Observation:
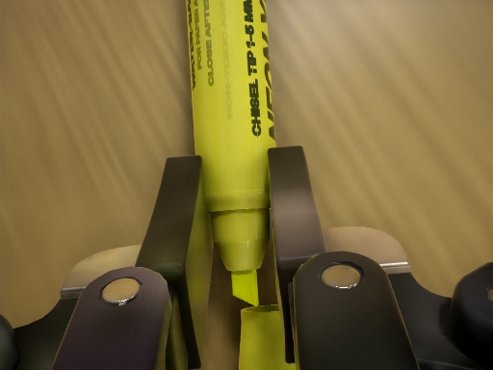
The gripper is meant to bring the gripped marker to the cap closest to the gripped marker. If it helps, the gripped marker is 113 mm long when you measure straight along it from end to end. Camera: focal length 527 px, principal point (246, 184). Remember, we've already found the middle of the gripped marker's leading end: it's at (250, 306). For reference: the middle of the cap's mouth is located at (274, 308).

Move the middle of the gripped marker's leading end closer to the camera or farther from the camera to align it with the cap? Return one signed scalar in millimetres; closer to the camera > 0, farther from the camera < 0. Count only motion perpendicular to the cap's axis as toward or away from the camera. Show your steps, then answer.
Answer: Leading end at (250, 306), cap at (274, 308)
Gap along the axis ≈ 1.7 mm
Pushed straight in, it lands at (251, 314)
Its miss has a component of 5.1 px closer to the camera
Scale that way ≈ 0.53 px/mm
Offset = 5.1 / 0.53 = 9.6 mm
Answer: -9.6
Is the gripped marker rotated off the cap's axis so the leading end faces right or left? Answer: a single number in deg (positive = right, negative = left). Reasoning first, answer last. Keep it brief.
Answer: Leading end at (250, 306)
50 mm back along its center line: (234, 66)
If it were straight, that would be at (237, 69)
The difference has a component of 2.2 px left
At about 4.68 px/mm, that's 2.2 / 4.68 = 0.5 mm
Its tail end leans asin(0.5 / 50) = 1° that way, so its leading end points right
Answer: 1
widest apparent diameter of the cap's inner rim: 59 px
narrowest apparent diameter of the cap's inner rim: 6 px
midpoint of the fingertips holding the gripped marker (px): (238, 198)
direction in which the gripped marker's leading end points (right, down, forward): [0.07, 0.99, -0.08]
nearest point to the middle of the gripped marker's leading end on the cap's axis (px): (273, 300)
